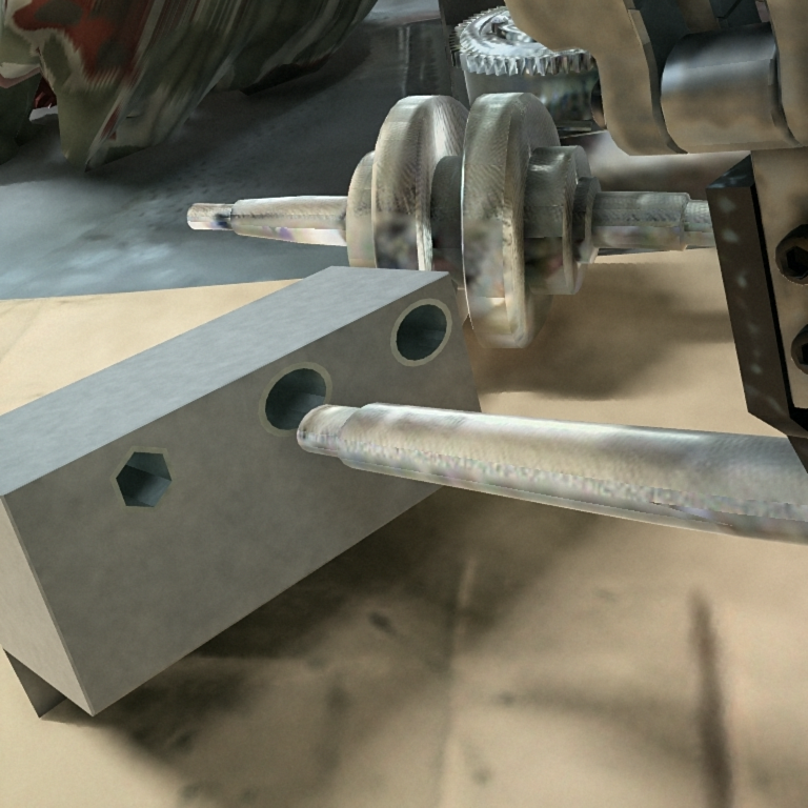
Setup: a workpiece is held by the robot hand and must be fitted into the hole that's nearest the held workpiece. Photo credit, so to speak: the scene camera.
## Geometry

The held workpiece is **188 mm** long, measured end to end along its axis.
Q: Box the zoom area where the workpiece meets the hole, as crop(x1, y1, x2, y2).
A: crop(100, 230, 540, 670)
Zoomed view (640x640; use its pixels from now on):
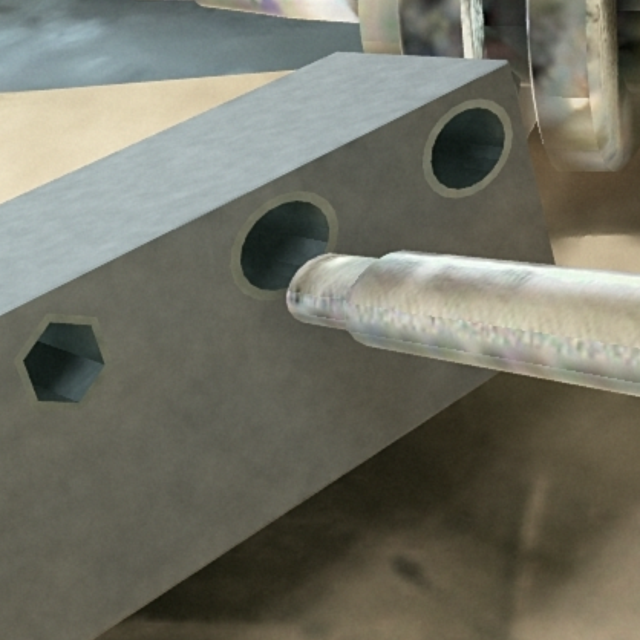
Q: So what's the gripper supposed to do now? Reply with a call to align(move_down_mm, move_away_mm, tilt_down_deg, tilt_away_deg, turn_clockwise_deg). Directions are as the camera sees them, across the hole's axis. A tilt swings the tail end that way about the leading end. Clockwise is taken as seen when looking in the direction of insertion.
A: align(-5.0, 4.6, 3, 2, 0)
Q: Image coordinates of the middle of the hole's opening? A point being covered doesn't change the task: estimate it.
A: (285, 245)
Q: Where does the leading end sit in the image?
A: (320, 287)
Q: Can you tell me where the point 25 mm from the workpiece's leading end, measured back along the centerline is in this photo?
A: (434, 303)
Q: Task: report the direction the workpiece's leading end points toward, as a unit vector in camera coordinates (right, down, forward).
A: [-0.65, -0.06, 0.76]
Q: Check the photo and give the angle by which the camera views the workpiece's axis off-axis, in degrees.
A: 37
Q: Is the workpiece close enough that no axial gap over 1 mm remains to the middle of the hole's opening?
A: no
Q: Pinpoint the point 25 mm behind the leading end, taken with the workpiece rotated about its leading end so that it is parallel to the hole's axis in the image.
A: (436, 315)
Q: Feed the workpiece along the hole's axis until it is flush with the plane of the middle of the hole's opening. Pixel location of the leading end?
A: (254, 272)
